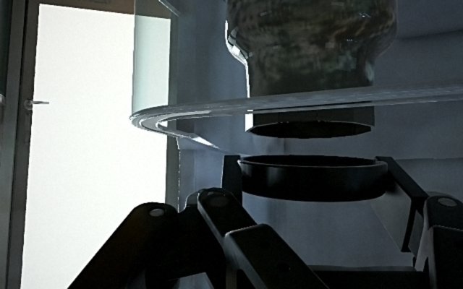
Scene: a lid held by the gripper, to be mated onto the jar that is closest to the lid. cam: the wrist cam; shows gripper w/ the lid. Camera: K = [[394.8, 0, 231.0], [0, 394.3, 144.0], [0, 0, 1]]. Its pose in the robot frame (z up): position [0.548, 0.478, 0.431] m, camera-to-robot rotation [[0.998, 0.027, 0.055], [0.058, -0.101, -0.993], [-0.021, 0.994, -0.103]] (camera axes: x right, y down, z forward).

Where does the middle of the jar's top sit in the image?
(309, 131)
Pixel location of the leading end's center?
(309, 159)
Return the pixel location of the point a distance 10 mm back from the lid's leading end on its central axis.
(308, 184)
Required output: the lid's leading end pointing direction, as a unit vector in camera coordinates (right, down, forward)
[0.01, -1.00, -0.05]
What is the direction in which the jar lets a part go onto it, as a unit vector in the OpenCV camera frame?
[0.02, -0.99, 0.10]
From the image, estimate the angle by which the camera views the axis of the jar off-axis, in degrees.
82 degrees
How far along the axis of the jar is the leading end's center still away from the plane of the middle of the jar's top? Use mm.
12 mm
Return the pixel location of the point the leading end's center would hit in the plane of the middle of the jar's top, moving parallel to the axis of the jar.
(309, 130)
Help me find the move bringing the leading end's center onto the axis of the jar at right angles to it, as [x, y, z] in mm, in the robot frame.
[0.5, -2.5, 0.0]
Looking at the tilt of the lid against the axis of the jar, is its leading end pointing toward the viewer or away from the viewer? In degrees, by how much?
Toward, 8 degrees
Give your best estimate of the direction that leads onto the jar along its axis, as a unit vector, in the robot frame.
[0.00, 0.00, -1.00]
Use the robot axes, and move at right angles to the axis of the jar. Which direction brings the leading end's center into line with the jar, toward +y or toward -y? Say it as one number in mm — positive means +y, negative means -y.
-2
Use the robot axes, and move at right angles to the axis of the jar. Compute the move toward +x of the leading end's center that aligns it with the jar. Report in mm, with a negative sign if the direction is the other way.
1
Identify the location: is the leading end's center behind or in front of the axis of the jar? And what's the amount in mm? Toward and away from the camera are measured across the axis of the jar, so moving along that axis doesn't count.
Hard to tell from this view: somewhere between 8 mm in front and 5 mm behind. I'd look again from closer, or from another side.
